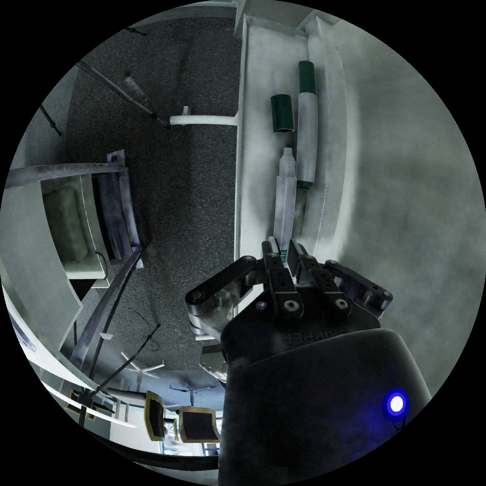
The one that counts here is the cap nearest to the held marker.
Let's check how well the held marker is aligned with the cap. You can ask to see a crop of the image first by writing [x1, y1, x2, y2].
[240, 110, 340, 210]
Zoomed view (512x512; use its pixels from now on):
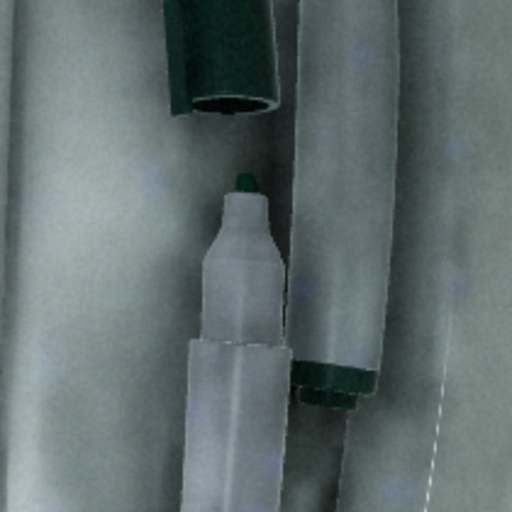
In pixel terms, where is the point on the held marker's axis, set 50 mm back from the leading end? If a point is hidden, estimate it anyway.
(233, 457)
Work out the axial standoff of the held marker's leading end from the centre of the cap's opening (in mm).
12.2 mm
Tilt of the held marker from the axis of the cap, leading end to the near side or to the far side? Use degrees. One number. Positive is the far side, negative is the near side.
4
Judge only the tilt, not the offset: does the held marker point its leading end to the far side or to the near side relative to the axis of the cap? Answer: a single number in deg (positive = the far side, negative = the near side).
4
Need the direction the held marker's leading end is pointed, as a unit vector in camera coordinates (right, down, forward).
[0.01, -0.92, -0.39]
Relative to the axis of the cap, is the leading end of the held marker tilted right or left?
Right
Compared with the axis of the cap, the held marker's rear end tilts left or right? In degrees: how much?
Left, 4°
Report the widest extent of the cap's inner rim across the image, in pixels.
82 px
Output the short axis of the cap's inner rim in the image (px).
16 px
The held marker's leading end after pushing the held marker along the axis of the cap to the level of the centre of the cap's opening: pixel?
(242, 105)
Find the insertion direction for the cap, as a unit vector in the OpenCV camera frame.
[-0.06, -0.90, -0.43]
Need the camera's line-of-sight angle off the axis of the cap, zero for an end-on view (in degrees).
78°
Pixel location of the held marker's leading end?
(246, 173)
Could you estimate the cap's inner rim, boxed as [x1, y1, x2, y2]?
[187, 97, 269, 113]
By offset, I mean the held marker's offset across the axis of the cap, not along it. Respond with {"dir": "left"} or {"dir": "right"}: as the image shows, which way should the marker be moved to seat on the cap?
{"dir": "left"}
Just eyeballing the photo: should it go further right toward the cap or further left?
It should go further left.
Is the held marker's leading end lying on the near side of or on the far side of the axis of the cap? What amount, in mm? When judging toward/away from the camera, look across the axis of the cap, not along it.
Near side, 0.3 mm
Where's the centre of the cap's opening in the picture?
(228, 105)
